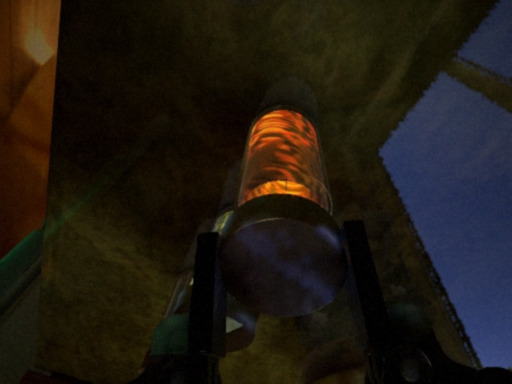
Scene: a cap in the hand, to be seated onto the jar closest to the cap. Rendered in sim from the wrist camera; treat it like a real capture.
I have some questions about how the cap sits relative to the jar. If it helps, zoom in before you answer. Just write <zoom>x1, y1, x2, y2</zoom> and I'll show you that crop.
<zoom>180, 110, 400, 330</zoom>
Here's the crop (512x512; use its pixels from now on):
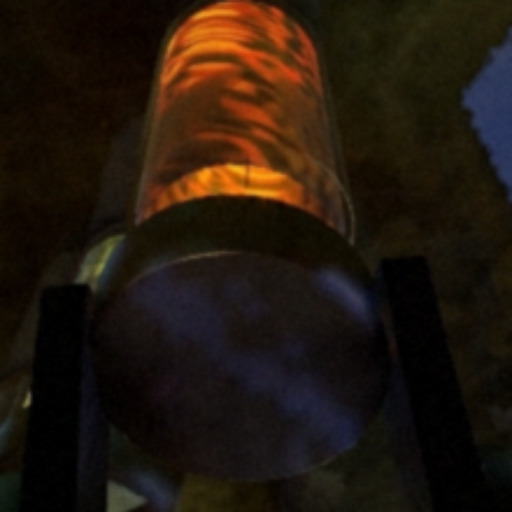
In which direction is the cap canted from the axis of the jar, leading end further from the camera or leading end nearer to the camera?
Further
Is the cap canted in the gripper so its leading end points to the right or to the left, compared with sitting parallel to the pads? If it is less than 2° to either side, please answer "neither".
Right
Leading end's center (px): (234, 318)
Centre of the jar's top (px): (236, 281)
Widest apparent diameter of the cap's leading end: 283 px
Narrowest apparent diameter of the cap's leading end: 228 px
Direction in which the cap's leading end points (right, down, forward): [0.09, -0.48, 0.87]
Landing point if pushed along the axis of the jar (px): (236, 284)
